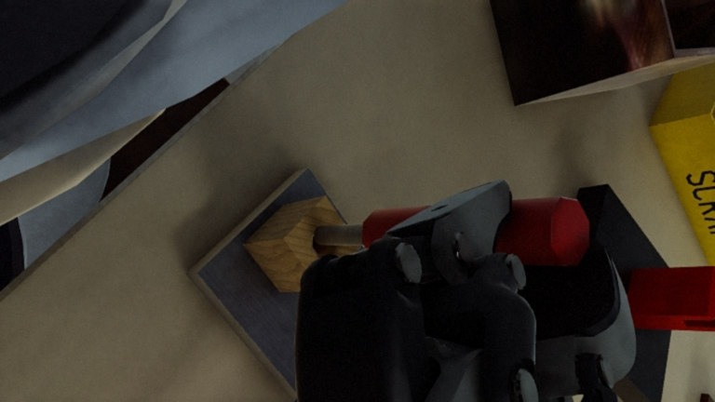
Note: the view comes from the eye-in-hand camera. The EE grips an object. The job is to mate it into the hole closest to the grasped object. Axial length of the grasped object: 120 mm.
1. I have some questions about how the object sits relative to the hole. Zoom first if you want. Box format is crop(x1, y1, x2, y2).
crop(280, 170, 380, 270)
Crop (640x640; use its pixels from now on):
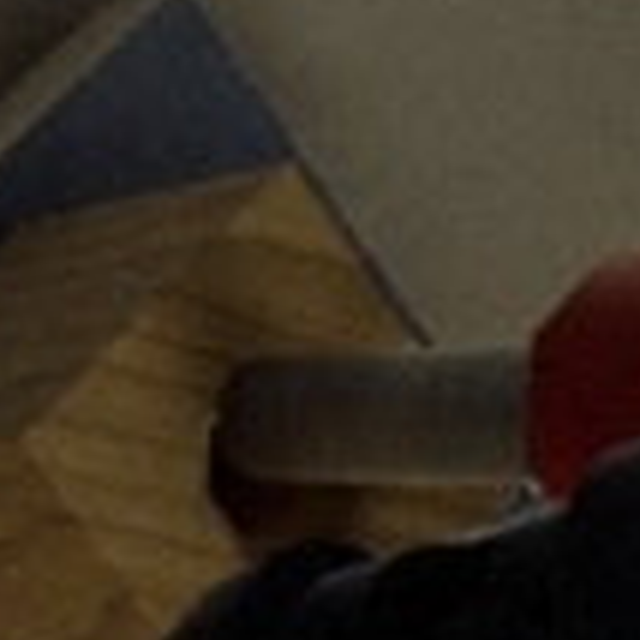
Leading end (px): [264, 417]
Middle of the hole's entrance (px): [283, 465]
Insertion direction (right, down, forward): [-0.64, 0.13, 0.75]
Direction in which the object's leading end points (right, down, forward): [-0.60, 0.06, 0.80]
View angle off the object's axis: 33°
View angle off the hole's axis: 37°
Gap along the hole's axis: 1.0 mm
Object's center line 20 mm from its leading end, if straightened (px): [453, 390]
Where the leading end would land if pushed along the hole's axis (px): [256, 418]

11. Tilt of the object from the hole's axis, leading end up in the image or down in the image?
Up

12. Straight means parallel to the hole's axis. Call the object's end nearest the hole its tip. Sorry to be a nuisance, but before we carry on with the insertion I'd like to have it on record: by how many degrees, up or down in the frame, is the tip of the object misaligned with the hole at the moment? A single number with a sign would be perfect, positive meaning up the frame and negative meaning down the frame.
+4°

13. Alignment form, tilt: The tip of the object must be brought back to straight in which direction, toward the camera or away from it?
The tip must be brought back 4° toward the camera.

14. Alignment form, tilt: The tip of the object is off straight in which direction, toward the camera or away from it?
The tip is off straight by 4° away from the camera.

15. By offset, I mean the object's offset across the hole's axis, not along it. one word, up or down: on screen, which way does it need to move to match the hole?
down

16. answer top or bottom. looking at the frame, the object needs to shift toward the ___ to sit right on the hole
bottom
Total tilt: 6°
